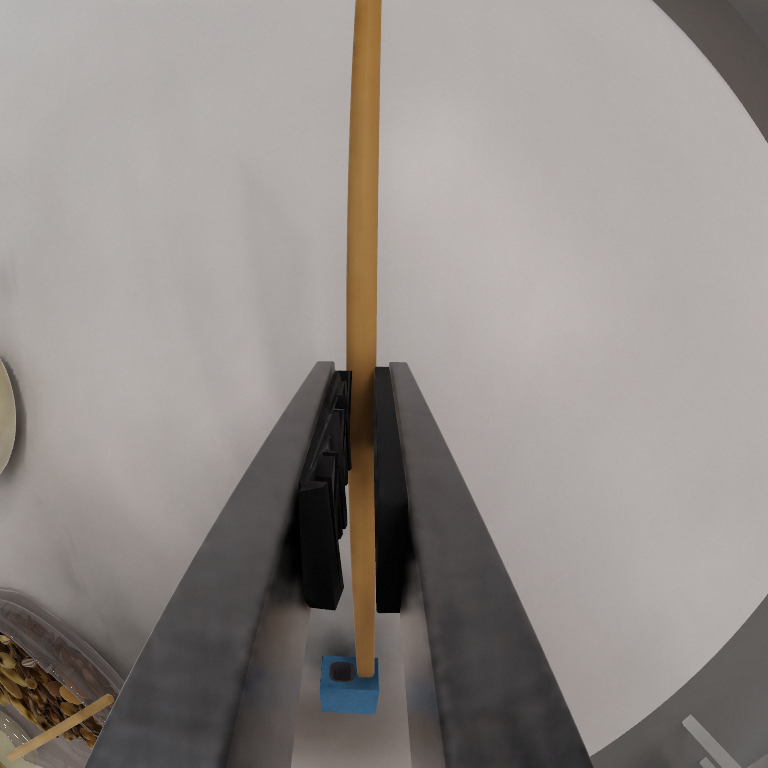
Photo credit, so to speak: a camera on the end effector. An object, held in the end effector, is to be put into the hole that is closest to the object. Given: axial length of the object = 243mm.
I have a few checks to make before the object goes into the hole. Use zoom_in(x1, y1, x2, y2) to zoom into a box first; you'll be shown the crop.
zoom_in(320, 610, 440, 730)
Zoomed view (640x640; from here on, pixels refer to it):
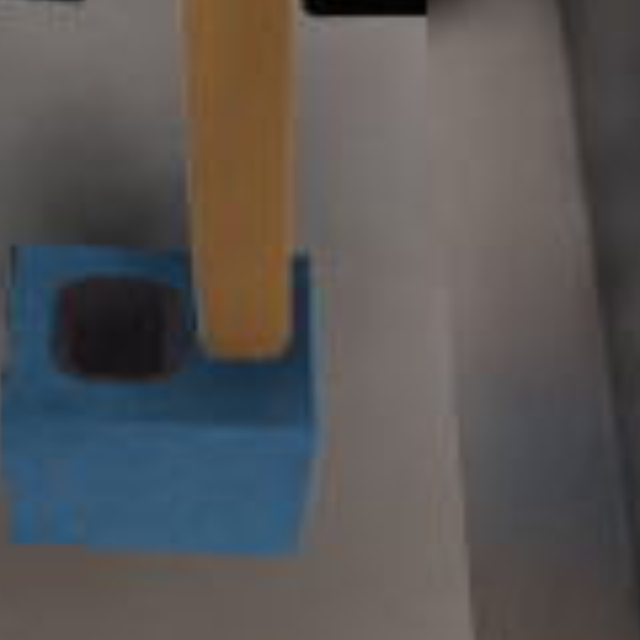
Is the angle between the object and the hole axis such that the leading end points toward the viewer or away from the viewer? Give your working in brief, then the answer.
Leading end at (244,327)
30 mm back along its center line: (238,136)
If it were straight, that would be at (266,109)
The difference has a component of 27.4 px toward the viewer
At about 11.25 px/mm, that's 27.4 / 11.25 = 2.4 mm
Its back end leans asin(2.4 / 30) = 5° that way, so its leading end points away from the viewer
Final answer: Away
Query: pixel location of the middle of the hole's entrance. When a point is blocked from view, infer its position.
(116,329)
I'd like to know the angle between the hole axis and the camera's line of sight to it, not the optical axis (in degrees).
31 degrees
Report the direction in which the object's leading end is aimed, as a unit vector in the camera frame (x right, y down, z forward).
[-0.02, 0.93, 0.37]
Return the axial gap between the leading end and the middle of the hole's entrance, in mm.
1.3 mm
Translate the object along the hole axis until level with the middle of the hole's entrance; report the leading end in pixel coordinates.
(243,335)
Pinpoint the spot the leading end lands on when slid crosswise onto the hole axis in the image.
(116,321)
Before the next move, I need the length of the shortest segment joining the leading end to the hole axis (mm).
9.7 mm
